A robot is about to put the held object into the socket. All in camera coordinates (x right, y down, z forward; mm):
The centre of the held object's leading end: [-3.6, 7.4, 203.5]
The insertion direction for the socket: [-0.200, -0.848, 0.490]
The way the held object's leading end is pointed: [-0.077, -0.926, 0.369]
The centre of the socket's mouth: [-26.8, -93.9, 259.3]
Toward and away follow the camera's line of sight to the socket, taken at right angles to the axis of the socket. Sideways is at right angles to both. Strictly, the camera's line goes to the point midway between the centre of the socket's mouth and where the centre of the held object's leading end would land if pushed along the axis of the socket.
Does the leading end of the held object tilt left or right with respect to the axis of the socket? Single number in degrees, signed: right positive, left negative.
8
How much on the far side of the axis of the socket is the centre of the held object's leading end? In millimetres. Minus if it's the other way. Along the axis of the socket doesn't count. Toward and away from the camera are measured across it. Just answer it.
2.4
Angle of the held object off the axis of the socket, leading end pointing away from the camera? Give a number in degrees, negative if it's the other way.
-8
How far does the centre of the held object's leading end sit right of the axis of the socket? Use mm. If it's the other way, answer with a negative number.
-0.6
